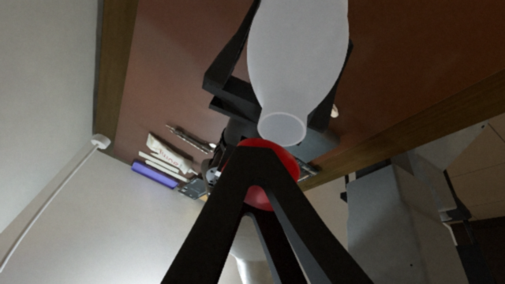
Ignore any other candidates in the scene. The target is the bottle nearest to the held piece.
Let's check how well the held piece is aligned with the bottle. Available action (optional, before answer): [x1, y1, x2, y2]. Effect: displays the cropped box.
[190, 80, 330, 220]
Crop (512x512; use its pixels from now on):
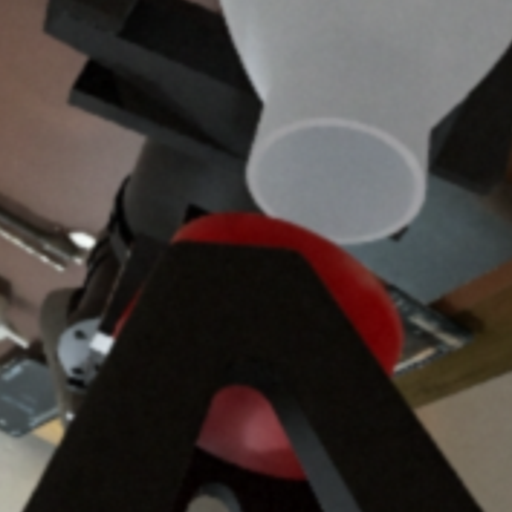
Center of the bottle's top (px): x=333, y=186
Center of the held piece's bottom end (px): x=280, y=303
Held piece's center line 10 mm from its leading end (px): x=248, y=366
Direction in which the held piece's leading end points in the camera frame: [0.42, -0.67, 0.61]
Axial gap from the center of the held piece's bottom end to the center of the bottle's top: 20 mm
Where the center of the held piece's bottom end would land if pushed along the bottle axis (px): x=306, y=187
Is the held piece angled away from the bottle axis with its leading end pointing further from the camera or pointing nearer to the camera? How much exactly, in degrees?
1° further
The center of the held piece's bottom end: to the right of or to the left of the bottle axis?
Left
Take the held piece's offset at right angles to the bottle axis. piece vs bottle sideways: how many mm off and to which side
4 mm, left
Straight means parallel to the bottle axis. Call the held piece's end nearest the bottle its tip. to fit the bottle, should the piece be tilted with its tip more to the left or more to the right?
left
